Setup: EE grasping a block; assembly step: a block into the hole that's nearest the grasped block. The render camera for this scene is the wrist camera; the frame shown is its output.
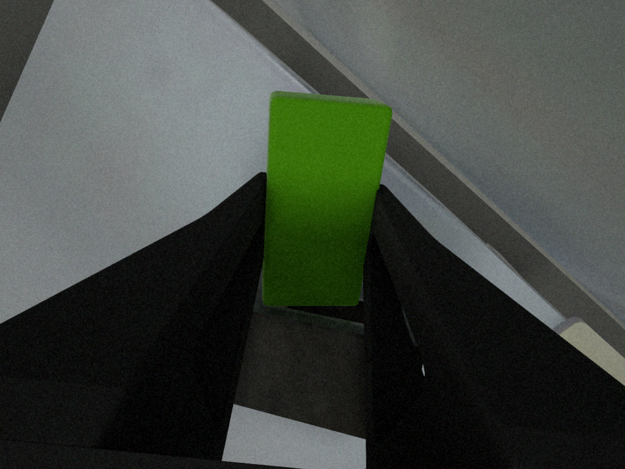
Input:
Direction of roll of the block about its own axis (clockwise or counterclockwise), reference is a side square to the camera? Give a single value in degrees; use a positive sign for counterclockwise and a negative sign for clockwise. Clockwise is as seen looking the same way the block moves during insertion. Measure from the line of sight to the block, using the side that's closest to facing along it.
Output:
+10
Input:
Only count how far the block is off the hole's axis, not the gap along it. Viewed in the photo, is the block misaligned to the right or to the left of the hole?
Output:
Left
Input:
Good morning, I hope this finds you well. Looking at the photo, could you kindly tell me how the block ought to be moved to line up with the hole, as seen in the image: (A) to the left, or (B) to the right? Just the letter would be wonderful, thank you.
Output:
B
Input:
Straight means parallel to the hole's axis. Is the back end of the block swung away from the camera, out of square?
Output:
No
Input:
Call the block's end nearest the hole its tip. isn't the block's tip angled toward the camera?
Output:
no
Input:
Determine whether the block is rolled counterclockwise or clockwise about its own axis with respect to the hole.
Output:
counterclockwise
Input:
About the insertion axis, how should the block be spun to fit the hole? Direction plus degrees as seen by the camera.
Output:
CW 22°
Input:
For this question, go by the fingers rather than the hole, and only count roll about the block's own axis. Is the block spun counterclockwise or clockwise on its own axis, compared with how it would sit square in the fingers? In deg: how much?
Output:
counterclockwise, 9°
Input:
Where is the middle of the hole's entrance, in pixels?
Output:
(326, 304)
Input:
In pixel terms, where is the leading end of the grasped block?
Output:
(308, 293)
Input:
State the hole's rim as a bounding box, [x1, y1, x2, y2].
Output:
[272, 286, 376, 325]
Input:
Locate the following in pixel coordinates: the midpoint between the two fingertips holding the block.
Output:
(320, 195)
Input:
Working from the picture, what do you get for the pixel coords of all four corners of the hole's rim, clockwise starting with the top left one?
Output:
(288, 286), (376, 303), (372, 325), (272, 305)
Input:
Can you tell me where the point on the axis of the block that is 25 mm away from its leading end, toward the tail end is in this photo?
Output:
(316, 220)
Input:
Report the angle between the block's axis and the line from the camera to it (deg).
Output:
55°
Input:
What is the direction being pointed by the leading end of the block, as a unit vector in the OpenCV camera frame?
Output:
[-0.09, 0.90, 0.43]
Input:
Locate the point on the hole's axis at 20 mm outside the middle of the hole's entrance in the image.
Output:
(333, 243)
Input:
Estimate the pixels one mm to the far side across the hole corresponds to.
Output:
1.4
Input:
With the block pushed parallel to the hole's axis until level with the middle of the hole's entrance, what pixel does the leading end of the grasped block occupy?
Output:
(308, 302)
